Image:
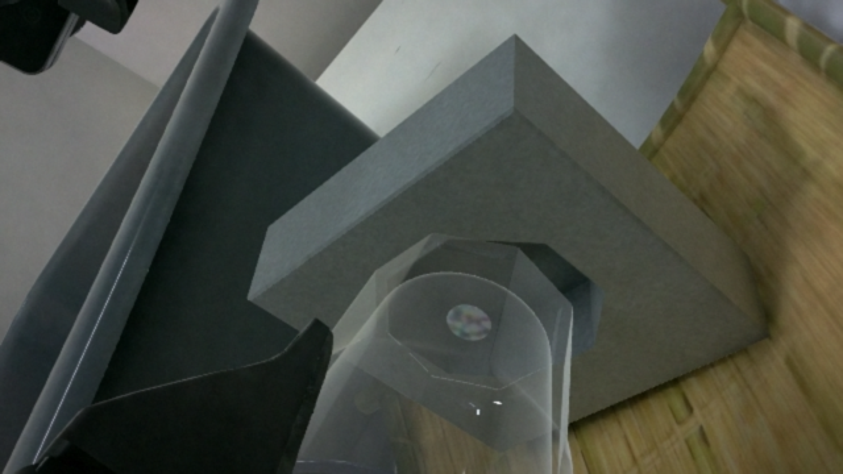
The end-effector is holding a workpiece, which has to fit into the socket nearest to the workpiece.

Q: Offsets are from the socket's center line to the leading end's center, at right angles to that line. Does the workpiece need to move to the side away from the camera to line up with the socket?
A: Yes

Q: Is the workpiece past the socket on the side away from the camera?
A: No

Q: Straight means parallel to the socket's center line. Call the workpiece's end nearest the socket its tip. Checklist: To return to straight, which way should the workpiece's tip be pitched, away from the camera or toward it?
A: The tip should be pitched 11° toward the camera.

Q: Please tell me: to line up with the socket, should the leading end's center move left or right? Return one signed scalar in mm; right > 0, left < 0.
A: +5.5

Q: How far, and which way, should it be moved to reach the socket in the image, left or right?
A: 5.5 mm right
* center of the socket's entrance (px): (492, 314)
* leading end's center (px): (470, 319)
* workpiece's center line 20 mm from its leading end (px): (450, 377)
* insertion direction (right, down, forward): [0.09, -0.71, 0.69]
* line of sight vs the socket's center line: 51 deg
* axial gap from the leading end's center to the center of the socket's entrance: 19.5 mm
